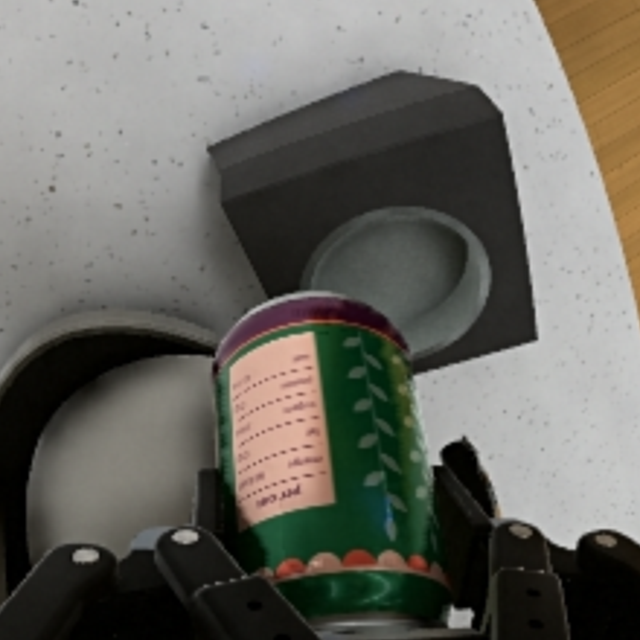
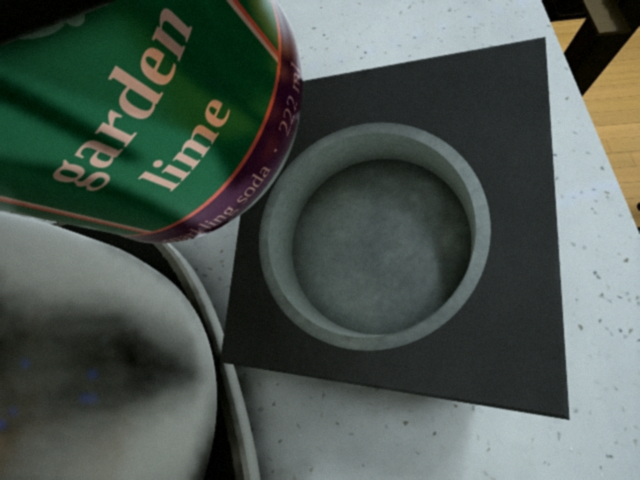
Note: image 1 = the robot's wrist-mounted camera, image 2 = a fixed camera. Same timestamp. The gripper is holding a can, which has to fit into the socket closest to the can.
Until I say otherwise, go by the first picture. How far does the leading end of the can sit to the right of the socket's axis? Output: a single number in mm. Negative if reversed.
-31.8
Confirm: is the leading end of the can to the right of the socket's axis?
No
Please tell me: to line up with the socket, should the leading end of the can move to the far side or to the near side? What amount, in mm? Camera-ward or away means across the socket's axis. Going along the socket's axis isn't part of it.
Far side, 12.0 mm
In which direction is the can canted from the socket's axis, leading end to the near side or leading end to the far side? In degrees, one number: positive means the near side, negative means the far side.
5
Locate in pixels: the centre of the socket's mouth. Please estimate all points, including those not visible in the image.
[397, 291]
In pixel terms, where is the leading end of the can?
[309, 355]
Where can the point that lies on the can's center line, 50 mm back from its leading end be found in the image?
[326, 501]
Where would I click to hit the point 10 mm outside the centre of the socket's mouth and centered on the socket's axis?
[402, 309]
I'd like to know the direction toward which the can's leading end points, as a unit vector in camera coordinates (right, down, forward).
[0.00, -0.80, 0.61]
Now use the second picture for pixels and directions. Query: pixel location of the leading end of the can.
[202, 125]
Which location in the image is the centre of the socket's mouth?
[360, 228]
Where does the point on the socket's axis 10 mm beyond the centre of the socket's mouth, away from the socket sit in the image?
[351, 218]
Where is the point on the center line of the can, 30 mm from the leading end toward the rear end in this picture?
[68, 36]
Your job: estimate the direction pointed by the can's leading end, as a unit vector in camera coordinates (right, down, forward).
[0.36, 0.14, 0.92]
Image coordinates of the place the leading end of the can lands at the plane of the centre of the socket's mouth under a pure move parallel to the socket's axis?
[275, 183]
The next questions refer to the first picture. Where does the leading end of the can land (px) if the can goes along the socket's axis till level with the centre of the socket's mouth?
[300, 283]
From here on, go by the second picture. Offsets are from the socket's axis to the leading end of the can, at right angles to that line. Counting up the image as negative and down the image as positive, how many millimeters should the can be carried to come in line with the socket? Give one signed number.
+18.4 mm
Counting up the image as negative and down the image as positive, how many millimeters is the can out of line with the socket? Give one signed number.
-18.4 mm
